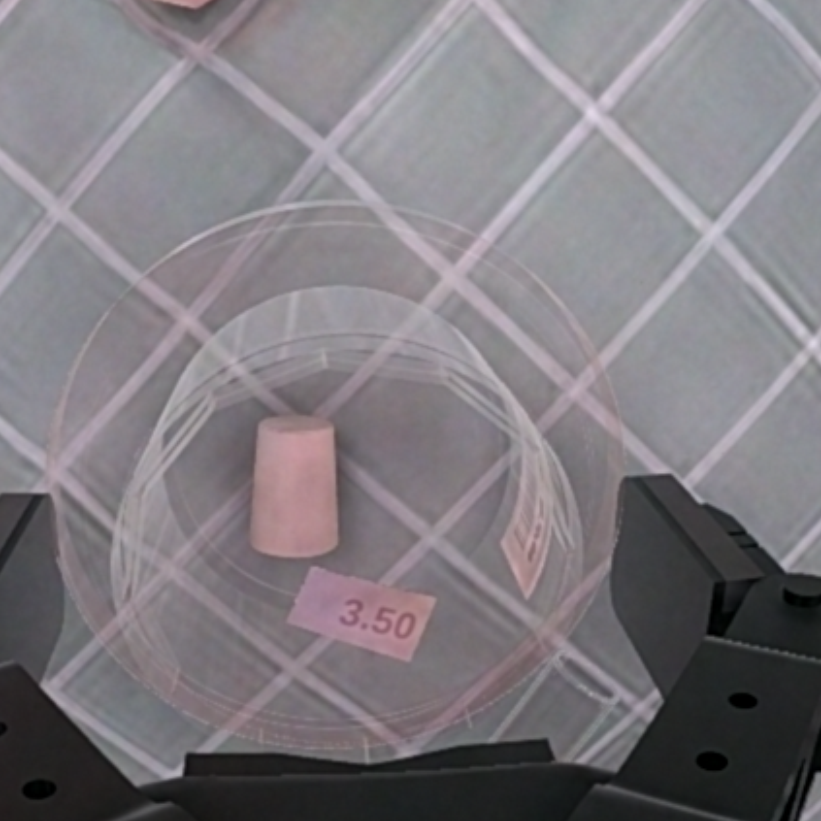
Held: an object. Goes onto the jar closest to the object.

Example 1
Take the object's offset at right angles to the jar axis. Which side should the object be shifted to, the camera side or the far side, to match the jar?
The far side, 21.9 mm.
